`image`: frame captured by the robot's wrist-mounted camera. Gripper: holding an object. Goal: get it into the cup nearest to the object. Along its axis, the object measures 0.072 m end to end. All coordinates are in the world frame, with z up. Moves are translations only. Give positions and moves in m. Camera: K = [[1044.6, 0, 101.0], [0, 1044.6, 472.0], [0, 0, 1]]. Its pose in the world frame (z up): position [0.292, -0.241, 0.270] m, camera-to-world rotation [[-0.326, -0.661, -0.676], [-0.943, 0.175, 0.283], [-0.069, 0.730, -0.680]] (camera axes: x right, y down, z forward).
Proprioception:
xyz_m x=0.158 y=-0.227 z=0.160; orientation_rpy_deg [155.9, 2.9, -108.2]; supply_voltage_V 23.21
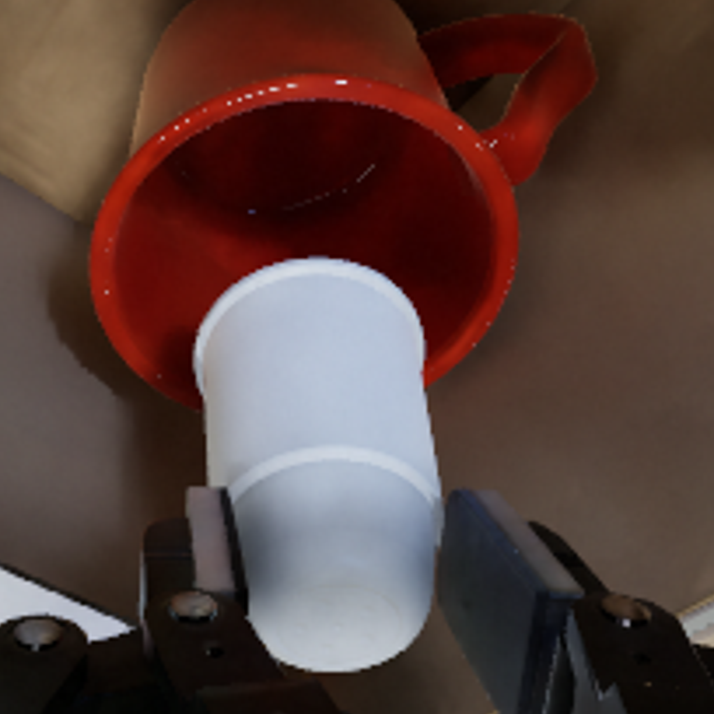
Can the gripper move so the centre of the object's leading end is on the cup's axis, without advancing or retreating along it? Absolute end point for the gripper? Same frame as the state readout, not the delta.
x=0.161 y=-0.227 z=0.160
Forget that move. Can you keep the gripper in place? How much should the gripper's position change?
x=0.000 y=0.000 z=0.000
